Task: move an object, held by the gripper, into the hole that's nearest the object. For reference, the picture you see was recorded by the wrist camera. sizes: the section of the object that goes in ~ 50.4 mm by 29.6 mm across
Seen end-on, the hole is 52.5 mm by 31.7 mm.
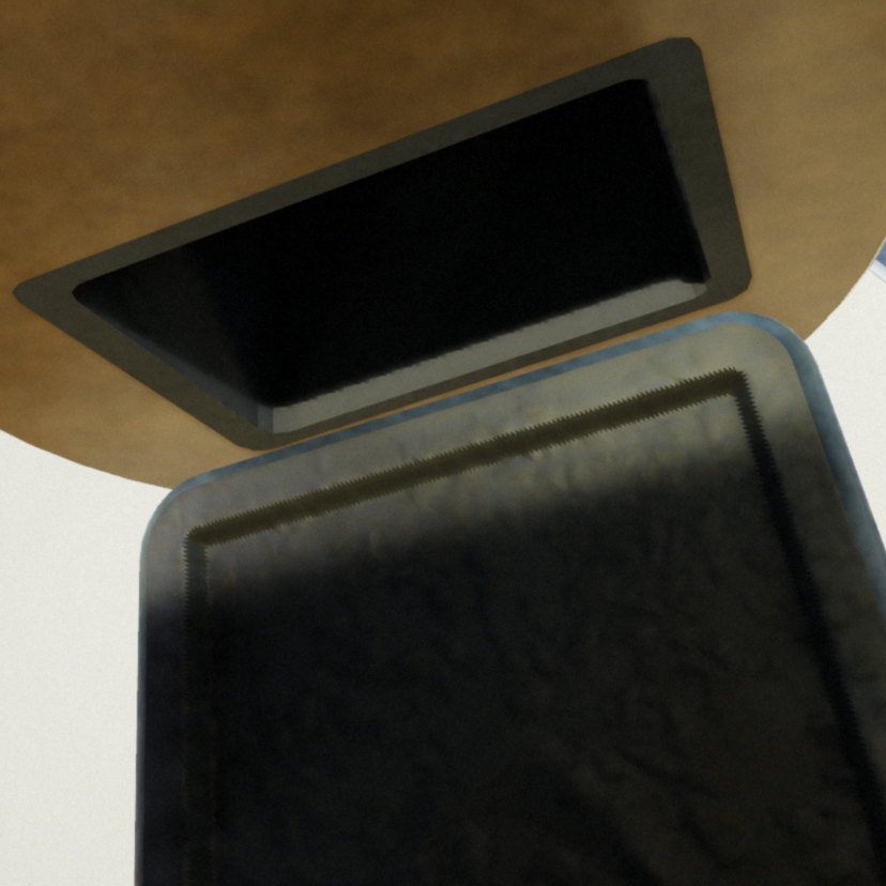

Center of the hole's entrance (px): (421, 291)
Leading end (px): (507, 444)
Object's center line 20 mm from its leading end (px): (553, 693)
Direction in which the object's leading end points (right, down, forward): [-0.19, -0.87, 0.45]
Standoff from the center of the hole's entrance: 17.6 mm
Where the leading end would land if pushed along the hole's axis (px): (480, 281)

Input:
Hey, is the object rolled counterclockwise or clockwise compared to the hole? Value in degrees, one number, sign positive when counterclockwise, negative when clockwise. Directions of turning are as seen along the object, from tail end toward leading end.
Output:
+1

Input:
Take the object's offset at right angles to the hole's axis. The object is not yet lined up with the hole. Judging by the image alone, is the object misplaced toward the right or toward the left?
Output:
Toward the right

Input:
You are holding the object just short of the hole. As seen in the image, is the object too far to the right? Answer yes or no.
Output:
Yes

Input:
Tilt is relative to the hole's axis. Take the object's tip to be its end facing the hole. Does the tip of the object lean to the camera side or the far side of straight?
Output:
It leans to the camera side, by 7°.

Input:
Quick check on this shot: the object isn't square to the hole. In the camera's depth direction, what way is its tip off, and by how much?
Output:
Toward the camera, 7°

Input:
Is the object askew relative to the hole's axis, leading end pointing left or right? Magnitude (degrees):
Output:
1° left
